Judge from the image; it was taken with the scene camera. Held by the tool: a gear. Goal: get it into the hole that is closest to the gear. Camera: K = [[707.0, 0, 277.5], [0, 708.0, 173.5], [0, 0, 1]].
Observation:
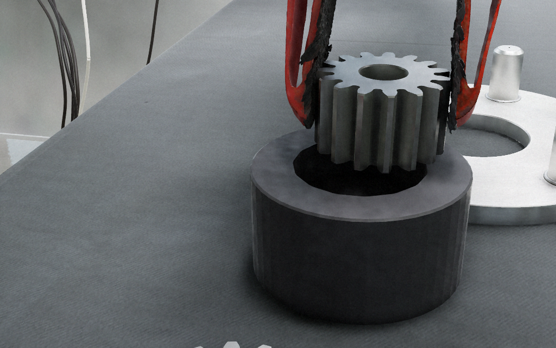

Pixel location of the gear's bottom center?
[378, 144]
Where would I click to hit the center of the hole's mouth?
[359, 164]
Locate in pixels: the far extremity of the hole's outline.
[361, 137]
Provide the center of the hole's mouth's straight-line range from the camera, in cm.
23.1 cm
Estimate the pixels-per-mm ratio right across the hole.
3.1
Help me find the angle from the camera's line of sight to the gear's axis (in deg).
65°
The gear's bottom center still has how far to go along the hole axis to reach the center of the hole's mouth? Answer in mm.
3.7 mm
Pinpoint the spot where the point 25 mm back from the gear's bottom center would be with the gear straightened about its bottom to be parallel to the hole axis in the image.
[382, 72]
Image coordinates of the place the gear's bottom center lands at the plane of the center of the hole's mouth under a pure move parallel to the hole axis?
[377, 154]
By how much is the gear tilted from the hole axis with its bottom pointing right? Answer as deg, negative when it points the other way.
-1
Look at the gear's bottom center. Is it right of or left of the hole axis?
right
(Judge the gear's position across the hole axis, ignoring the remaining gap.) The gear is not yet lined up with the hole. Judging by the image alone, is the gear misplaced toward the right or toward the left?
Toward the right
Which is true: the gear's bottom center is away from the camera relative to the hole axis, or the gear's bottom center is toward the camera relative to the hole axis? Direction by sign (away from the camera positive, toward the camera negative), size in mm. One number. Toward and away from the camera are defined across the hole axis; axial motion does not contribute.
8.2
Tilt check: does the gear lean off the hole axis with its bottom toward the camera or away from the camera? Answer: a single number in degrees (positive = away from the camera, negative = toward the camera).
1
